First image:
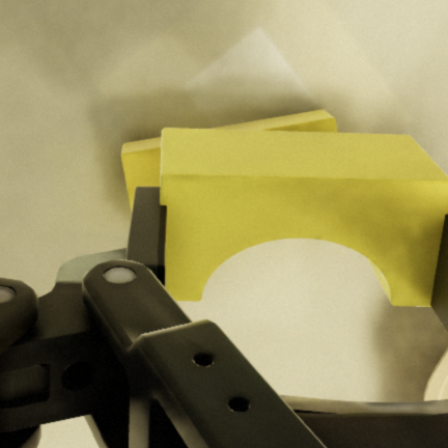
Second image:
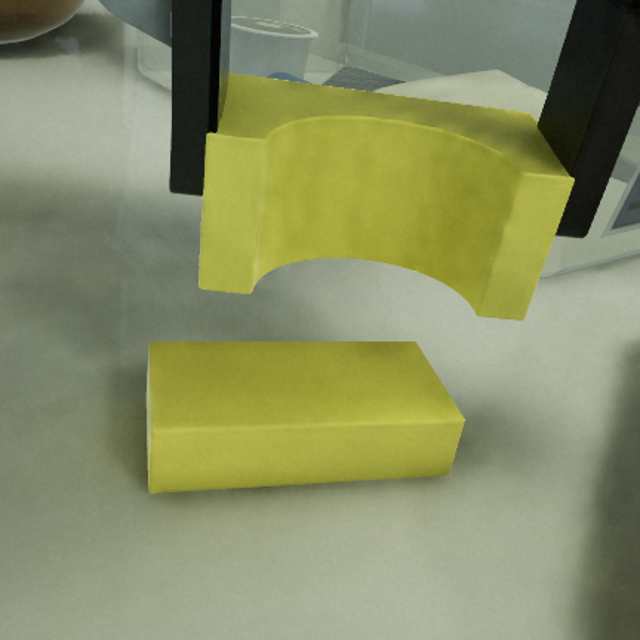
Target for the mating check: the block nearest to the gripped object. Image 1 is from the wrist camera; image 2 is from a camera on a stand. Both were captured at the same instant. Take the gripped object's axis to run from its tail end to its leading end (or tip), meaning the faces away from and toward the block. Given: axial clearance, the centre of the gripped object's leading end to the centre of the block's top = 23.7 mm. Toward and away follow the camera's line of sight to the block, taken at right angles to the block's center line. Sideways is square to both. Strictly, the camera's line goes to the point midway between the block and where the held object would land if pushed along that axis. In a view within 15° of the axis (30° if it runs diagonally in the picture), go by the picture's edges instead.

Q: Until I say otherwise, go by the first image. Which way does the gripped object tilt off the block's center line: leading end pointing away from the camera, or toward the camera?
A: Toward

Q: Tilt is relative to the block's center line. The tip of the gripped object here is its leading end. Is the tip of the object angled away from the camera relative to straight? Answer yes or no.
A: no

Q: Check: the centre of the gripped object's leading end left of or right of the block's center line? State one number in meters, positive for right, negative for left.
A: 0.0103

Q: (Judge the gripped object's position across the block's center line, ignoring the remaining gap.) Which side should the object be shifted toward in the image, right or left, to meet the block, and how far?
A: Left, 10.3 mm

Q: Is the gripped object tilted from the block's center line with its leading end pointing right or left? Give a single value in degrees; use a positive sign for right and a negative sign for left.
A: 5

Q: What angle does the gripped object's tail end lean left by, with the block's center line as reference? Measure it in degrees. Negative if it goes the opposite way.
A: 5

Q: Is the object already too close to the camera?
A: Yes

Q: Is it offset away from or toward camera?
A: Toward

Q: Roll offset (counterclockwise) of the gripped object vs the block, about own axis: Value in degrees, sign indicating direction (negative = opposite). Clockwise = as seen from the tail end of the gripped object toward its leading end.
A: -11

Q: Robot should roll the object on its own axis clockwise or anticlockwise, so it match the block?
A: anticlockwise
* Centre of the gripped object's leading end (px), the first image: [281, 187]
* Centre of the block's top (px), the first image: [236, 187]
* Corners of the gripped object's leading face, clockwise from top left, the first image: [161, 126], [410, 134], [395, 243], [158, 238]
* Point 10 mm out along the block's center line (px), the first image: [240, 197]
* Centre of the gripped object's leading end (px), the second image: [361, 262]
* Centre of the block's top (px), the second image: [304, 378]
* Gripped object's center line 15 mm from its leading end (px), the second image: [374, 194]
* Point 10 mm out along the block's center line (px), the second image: [310, 335]
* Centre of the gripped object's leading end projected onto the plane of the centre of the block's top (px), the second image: [342, 364]
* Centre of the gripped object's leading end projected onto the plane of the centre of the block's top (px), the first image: [267, 163]
